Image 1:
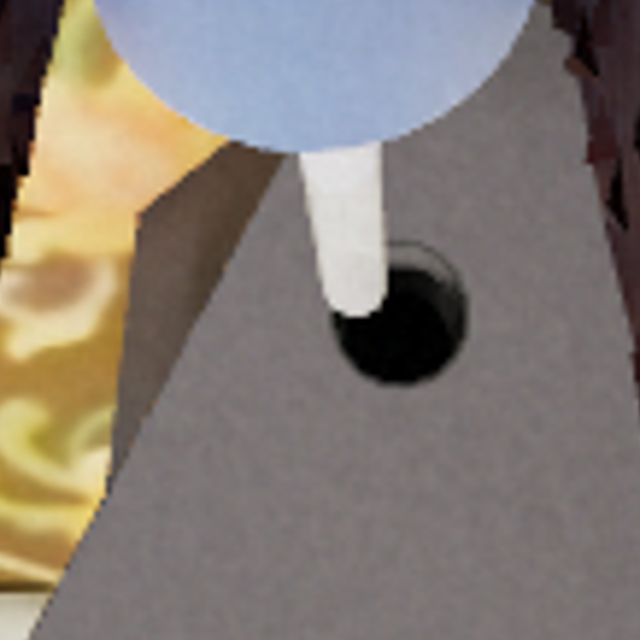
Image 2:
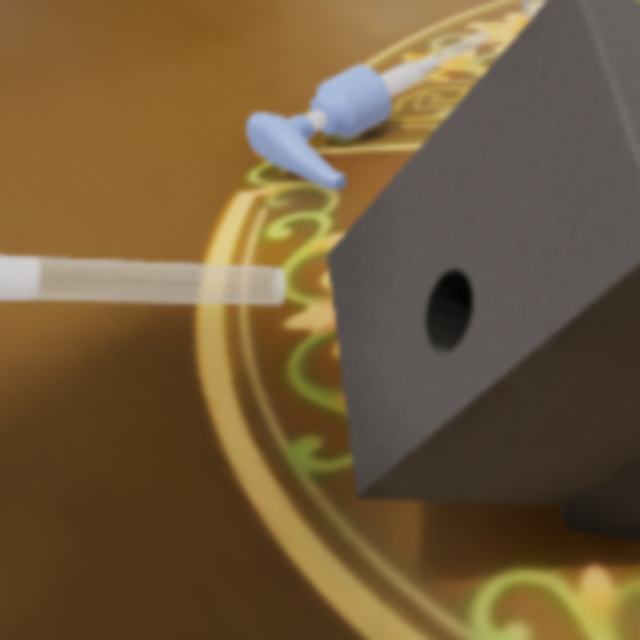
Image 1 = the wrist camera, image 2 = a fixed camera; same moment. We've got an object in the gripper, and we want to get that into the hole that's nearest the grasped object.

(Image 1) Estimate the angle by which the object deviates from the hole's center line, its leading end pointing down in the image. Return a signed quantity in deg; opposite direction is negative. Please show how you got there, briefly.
Leading end at (355, 283)
30 mm back along its center line: (339, 143)
If it were straight, that would be at (345, 222)
The difference has a component of 81.0 px up in the image
At about 17.51 px/mm, that's 81.0 / 17.51 = 4.6 mm
Its back end leans asin(4.6 / 30) = 9° that way, so its leading end points down in the image
Final answer: 9

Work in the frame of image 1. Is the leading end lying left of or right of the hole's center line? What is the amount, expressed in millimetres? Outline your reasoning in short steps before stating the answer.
Leading end at (355, 283), hole at (399, 312)
Gap along the axis ≈ 27.7 mm
Pushed straight in, it lands at (360, 319)
Its miss has a component of 38.5 px left
Scale that way ≈ 11.24 px/mm
Offset = 38.5 / 11.24 = 3.4 mm
Final answer: Left, 3.4 mm
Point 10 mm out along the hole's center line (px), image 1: (399, 300)
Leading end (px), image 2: (279, 286)
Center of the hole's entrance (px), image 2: (448, 310)
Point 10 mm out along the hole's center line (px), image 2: (389, 299)
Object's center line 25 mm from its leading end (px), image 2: (57, 279)
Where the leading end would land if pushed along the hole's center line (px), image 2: (459, 319)
